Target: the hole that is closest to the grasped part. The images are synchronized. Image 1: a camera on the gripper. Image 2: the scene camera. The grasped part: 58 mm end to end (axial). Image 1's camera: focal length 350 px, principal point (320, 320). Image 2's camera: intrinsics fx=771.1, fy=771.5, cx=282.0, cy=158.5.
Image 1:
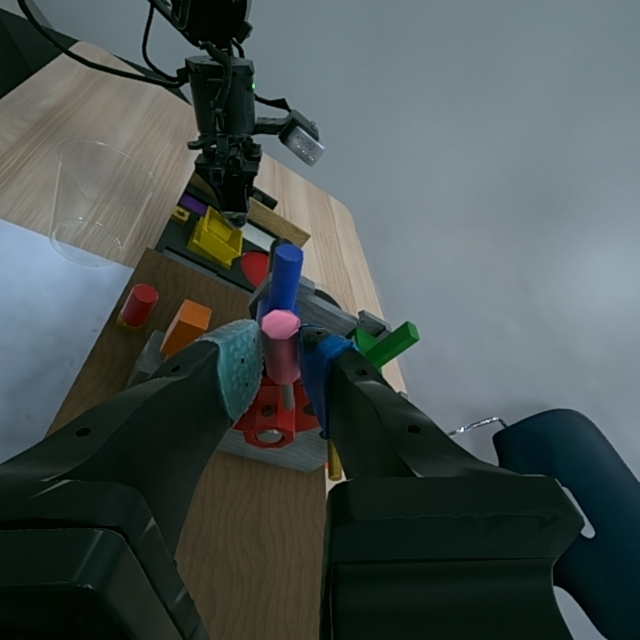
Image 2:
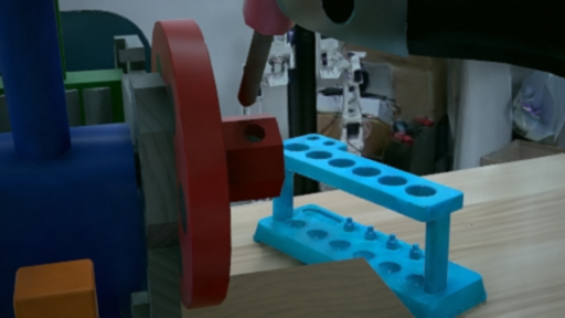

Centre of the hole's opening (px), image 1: (267, 411)
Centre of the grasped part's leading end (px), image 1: (288, 407)
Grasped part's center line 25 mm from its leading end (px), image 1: (285, 378)
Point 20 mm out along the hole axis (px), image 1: (261, 385)
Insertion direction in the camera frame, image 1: [0.00, 0.70, 0.72]
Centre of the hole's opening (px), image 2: (254, 133)
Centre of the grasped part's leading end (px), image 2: (245, 102)
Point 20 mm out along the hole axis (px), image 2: (263, 83)
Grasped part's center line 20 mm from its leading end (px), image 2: (259, 49)
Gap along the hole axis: 1.3 mm
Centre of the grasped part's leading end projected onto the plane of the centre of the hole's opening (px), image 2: (245, 105)
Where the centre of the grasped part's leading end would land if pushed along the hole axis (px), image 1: (288, 408)
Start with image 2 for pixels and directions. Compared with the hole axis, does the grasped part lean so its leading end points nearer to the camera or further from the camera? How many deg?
Nearer, 3°
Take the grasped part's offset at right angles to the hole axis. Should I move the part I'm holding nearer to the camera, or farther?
I should move it nearer.
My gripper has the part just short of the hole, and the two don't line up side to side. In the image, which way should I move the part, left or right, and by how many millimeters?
Right, 3.6 mm
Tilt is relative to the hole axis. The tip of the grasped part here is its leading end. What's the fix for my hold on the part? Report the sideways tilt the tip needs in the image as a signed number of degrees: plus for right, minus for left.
4°
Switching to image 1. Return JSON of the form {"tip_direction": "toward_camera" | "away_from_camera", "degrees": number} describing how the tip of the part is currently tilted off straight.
{"tip_direction": "away_from_camera", "degrees": 5}
